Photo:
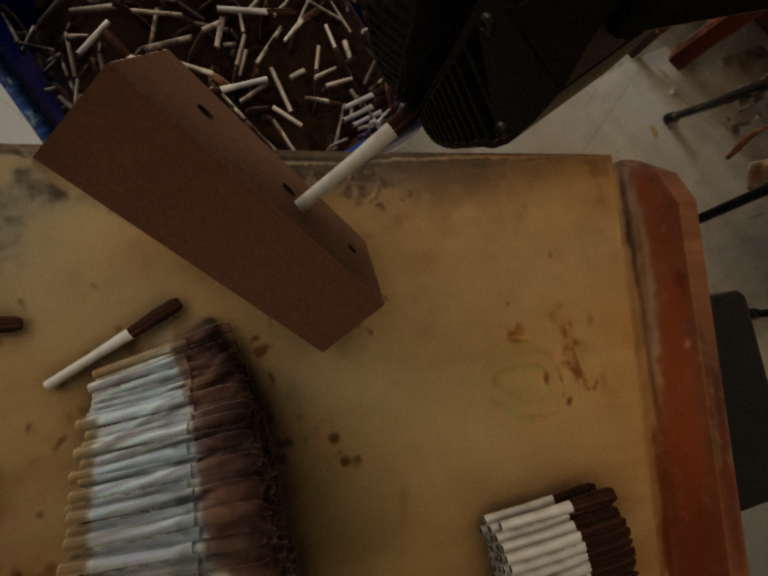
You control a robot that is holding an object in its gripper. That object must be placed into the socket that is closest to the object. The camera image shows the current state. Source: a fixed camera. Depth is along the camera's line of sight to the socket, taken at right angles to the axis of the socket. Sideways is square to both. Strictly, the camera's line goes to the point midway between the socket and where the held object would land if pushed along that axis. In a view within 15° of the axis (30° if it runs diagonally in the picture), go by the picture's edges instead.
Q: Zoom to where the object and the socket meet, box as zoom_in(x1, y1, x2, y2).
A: zoom_in(250, 140, 370, 260)
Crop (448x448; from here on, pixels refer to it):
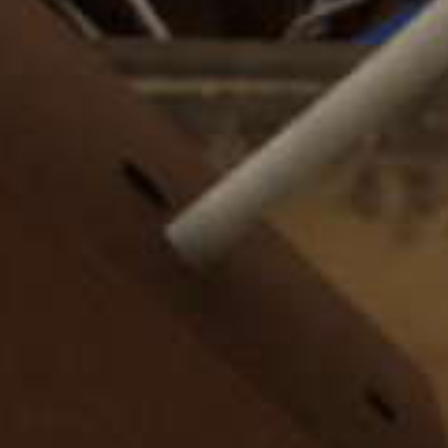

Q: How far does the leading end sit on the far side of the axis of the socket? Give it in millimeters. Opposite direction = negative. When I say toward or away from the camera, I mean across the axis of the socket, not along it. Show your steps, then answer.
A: Leading end at (181, 249), socket at (145, 186)
Gap along the axis ≈ 1.0 mm
Pushed straight in, it lands at (173, 257)
Its miss has a component of 28.4 px toward the camera
Scale that way ≈ 2.92 px/mm
Offset = 28.4 / 2.92 = 9.7 mm
Answer: -9.7

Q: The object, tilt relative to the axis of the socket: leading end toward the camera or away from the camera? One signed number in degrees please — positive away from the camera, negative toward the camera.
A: -7

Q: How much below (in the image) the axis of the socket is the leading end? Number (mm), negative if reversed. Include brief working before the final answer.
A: Leading end at (181, 249), socket at (145, 186)
Gap along the axis ≈ 1.0 mm
Pushed straight in, it lands at (173, 257)
Its miss has a component of 71.3 px down in the image
Scale that way ≈ 11.33 px/mm
Offset = 71.3 / 11.33 = 6.3 mm
Answer: 6.3
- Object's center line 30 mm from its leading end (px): (441, 34)
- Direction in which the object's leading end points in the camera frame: [-0.79, 0.61, 0.11]
